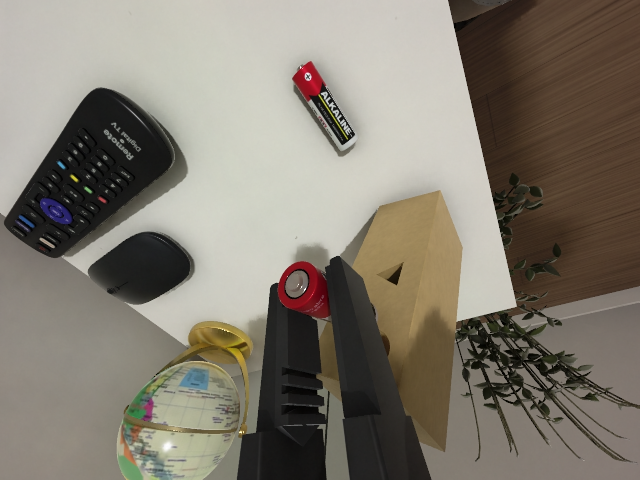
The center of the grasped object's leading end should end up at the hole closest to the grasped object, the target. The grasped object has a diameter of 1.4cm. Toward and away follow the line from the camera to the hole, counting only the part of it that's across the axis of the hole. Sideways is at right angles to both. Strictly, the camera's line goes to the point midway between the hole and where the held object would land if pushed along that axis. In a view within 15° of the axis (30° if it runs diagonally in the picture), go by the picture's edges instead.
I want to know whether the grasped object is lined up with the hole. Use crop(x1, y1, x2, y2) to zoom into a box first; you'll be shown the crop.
crop(260, 210, 480, 430)
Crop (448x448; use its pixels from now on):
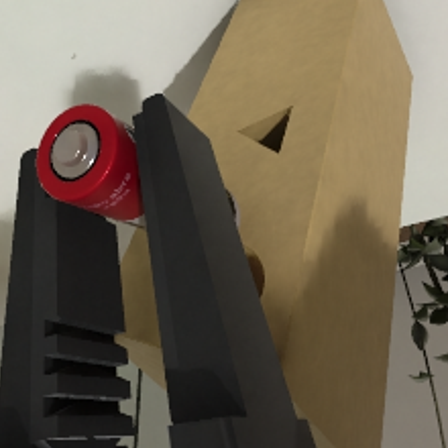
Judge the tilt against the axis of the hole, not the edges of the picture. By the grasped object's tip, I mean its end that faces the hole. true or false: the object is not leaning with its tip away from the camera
false
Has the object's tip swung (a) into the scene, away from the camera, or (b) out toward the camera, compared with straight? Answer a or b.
a
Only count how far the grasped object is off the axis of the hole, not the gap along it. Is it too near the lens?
No
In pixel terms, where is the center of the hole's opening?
(221, 282)
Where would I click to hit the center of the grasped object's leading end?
(209, 217)
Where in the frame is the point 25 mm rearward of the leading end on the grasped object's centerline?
(154, 189)
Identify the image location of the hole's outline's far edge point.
(199, 253)
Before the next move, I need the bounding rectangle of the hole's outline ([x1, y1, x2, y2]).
[181, 241, 264, 329]
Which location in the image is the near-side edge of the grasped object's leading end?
(233, 241)
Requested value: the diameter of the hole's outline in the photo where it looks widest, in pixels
92
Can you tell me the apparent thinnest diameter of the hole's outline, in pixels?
78
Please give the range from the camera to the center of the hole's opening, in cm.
10.9 cm
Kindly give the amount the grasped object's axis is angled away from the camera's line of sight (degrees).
25
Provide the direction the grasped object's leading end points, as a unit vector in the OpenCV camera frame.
[0.52, 0.43, 0.74]
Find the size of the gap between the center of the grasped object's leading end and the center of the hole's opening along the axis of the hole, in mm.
5
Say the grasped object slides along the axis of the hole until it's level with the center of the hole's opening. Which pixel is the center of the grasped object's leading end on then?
(221, 231)
